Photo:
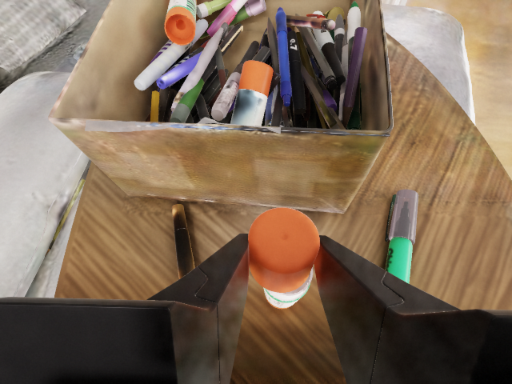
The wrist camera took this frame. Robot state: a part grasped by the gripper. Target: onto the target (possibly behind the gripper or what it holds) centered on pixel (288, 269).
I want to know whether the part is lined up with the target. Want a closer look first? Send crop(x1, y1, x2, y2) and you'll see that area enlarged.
crop(230, 210, 340, 320)
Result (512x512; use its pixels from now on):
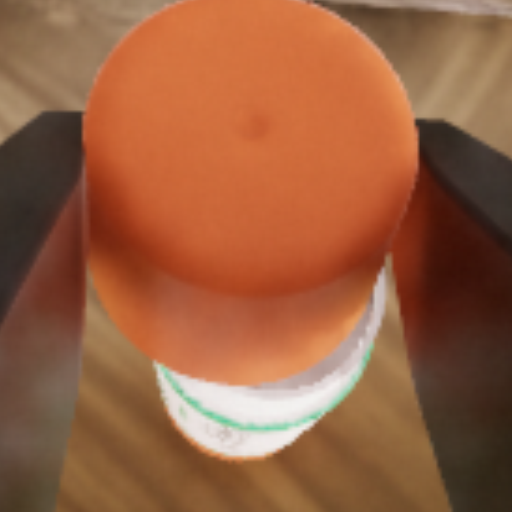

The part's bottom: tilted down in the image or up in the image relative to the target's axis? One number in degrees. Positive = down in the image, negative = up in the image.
11

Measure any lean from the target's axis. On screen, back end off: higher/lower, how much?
Higher, 11°

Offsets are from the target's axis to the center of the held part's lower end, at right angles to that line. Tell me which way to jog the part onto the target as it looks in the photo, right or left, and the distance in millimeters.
Right, 4.2 millimeters

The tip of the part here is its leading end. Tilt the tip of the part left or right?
Right

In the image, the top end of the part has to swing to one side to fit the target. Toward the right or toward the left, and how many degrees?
Toward the left, 2°

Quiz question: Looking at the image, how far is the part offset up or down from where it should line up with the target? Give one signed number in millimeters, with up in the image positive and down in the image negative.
+0.9 mm

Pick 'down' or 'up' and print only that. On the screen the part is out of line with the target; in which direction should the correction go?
down

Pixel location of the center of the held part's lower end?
(231, 240)

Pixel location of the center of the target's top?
(269, 278)

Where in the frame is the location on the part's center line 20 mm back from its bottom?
(247, 142)

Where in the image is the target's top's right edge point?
(386, 277)

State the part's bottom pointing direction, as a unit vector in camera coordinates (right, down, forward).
[0.01, 0.58, 0.81]

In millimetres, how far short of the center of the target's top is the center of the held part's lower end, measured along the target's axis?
Hard to tell when looking along the axis: probably 5 to 20 mm. A look from the side would help.

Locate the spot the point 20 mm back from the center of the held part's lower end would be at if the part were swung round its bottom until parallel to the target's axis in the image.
(238, 188)

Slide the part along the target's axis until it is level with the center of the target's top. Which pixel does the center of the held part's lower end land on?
(227, 269)

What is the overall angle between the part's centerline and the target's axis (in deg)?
11°
